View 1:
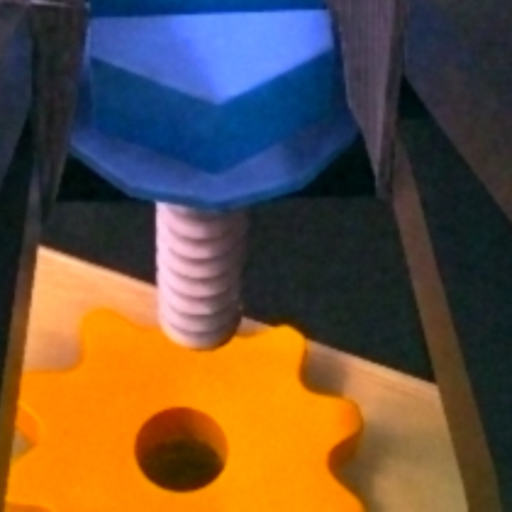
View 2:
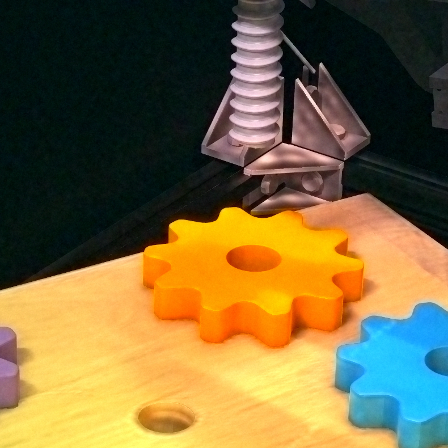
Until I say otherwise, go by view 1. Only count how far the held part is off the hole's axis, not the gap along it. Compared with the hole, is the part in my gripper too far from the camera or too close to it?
It's too far from the camera.
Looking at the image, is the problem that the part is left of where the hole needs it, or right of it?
It's right of it.
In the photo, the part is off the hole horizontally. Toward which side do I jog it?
The left side
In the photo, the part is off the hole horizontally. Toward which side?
The right side
